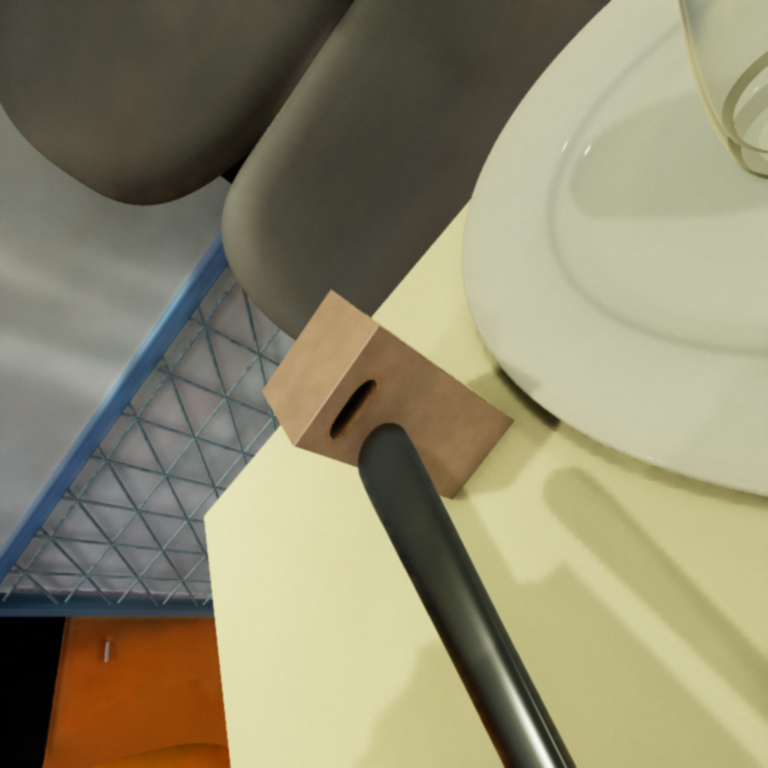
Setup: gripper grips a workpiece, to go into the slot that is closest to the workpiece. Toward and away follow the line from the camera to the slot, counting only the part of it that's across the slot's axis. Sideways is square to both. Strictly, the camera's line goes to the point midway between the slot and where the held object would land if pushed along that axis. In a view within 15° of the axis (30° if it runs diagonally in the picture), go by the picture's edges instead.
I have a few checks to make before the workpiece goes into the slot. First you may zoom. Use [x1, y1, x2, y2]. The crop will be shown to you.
[290, 370, 600, 680]
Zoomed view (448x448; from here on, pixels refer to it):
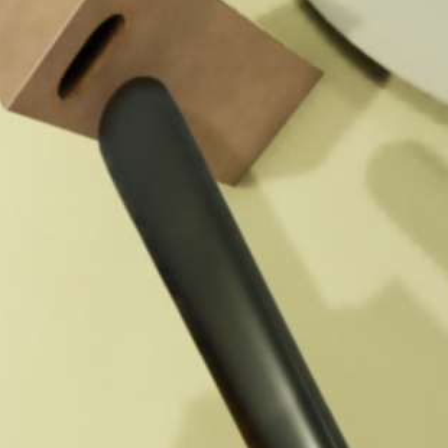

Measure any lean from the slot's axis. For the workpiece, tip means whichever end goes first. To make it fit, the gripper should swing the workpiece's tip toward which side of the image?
Left

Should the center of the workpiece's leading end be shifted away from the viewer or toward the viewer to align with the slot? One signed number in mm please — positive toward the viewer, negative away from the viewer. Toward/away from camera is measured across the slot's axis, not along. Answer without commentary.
1.8
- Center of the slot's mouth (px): (91, 57)
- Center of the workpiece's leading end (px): (117, 90)
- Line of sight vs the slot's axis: 42°
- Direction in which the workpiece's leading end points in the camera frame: [-0.35, -0.53, 0.77]
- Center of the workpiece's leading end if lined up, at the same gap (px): (115, 85)
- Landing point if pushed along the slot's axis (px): (93, 63)
